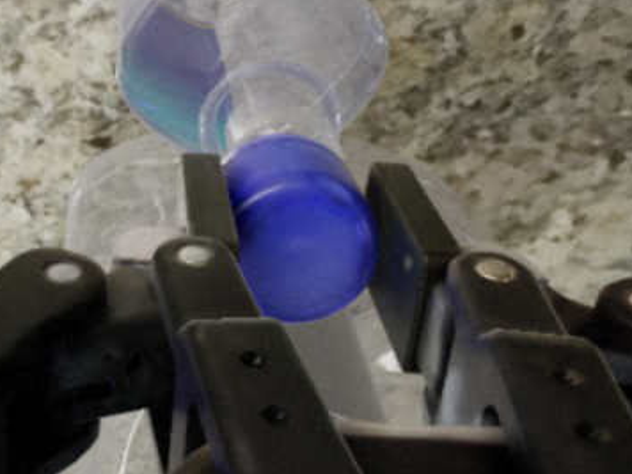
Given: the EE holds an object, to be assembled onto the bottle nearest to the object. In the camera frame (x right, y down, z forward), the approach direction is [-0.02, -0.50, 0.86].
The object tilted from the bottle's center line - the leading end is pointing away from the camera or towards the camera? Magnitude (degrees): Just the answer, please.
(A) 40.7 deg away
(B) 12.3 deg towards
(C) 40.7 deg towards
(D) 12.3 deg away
D
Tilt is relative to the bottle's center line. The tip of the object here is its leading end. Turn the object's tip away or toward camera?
toward
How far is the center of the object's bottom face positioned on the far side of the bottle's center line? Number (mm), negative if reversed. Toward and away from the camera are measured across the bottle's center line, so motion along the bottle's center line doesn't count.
0.1
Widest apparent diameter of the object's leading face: 154 px
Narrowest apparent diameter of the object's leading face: 140 px
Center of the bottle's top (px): (284, 169)
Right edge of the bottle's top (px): (343, 152)
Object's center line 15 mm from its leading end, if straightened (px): (292, 251)
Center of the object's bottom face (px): (279, 205)
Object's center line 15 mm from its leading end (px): (291, 236)
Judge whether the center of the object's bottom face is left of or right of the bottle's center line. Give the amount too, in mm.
3.1 mm left
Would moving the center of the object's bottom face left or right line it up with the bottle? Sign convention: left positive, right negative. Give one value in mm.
-3.1
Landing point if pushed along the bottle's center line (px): (270, 173)
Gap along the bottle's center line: 11.7 mm
